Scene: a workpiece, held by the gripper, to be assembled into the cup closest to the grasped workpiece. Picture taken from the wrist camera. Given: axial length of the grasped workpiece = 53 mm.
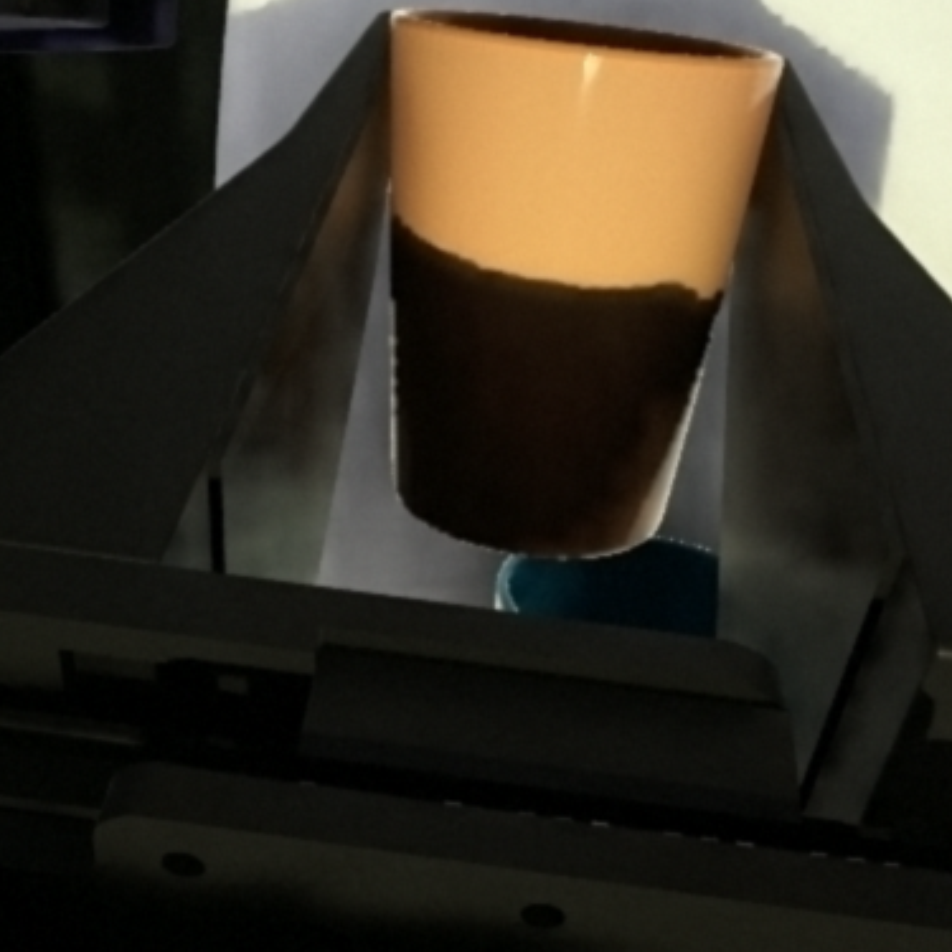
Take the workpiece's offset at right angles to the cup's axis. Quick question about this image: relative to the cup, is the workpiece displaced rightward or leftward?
It's displaced leftward.
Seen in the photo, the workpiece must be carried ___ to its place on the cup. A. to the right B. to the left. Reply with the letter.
A
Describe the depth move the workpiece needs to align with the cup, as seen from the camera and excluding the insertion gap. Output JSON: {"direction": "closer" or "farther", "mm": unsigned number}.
{"direction": "farther", "mm": 24.3}
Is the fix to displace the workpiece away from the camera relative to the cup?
Yes
